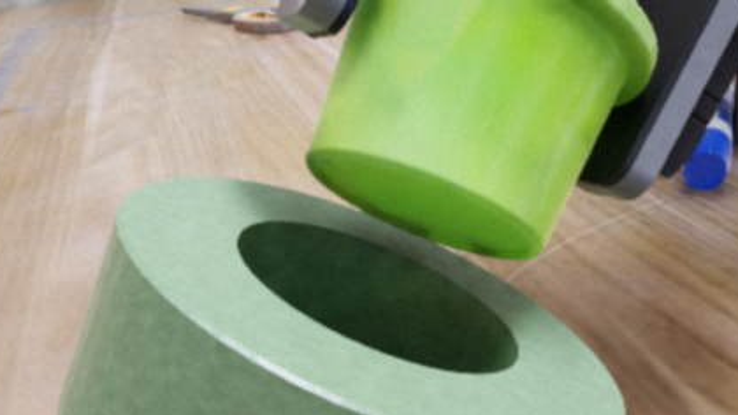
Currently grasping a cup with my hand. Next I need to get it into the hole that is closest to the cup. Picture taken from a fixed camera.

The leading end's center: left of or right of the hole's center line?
Right
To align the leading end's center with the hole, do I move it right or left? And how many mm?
0.7 mm left
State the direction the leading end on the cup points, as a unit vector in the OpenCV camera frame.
[-0.38, 0.92, -0.10]
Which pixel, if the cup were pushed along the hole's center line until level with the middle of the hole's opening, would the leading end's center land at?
(390, 278)
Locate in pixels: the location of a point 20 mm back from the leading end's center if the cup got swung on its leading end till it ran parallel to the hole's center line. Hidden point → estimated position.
(474, 91)
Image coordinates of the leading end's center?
(421, 210)
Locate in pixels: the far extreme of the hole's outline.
(397, 252)
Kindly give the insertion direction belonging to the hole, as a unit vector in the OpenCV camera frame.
[-0.37, 0.86, 0.36]
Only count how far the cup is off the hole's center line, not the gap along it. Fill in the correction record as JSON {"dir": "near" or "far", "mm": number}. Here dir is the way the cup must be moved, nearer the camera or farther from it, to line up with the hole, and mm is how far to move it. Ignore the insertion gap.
{"dir": "near", "mm": 7.6}
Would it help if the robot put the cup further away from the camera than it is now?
No
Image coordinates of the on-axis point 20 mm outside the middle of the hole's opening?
(432, 173)
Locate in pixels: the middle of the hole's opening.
(380, 290)
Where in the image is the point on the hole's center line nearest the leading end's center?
(412, 219)
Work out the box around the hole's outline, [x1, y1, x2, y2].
[237, 221, 518, 374]
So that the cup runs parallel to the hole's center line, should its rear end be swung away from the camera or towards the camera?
Towards
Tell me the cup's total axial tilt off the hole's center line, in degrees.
27
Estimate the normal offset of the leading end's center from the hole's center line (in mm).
7.7
